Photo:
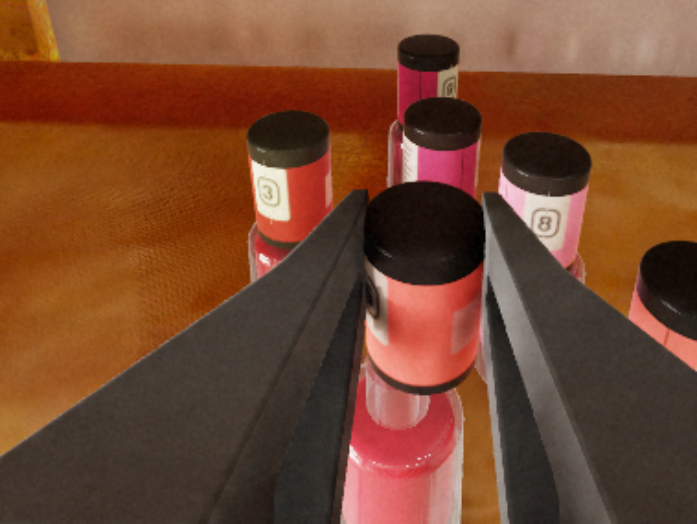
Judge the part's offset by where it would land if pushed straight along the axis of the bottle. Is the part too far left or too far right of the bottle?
right
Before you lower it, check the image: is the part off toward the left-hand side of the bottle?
No
